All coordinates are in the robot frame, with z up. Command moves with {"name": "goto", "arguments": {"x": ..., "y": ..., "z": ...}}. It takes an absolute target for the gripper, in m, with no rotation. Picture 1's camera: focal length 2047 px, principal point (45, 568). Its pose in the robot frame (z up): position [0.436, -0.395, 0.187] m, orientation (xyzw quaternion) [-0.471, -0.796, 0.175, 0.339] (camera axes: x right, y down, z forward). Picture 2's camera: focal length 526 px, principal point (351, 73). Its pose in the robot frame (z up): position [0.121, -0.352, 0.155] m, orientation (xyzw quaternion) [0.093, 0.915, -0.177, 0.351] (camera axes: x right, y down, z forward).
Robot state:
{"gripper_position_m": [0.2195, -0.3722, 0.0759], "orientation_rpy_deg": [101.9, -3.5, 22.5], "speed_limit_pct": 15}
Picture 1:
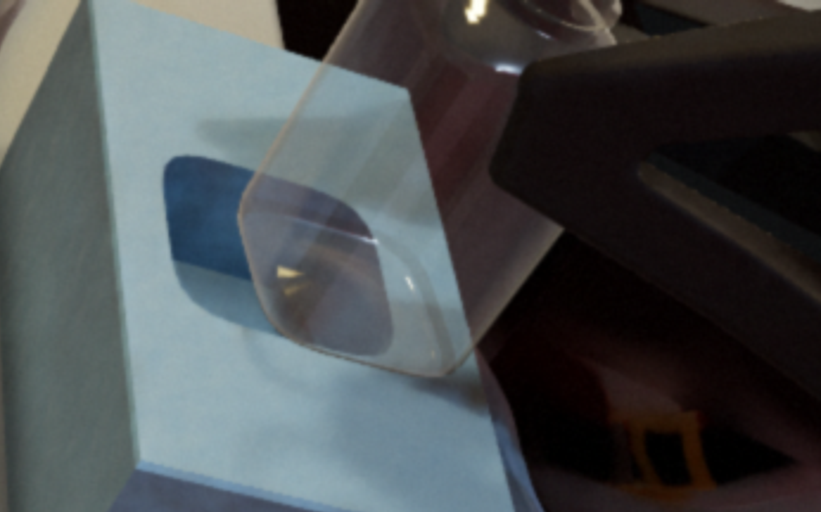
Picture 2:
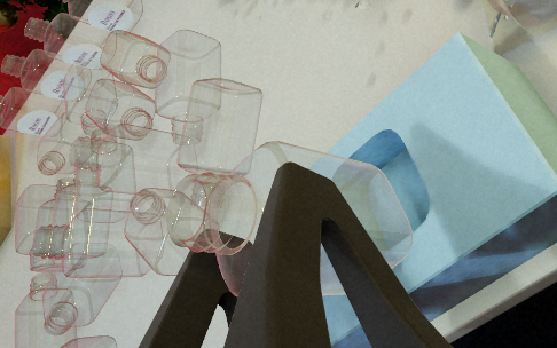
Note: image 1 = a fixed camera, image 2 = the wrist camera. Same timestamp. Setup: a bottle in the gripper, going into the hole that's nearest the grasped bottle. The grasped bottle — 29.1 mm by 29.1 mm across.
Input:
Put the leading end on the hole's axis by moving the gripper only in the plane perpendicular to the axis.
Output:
{"name": "goto", "arguments": {"x": 0.2161, "y": -0.3814, "z": 0.0759}}
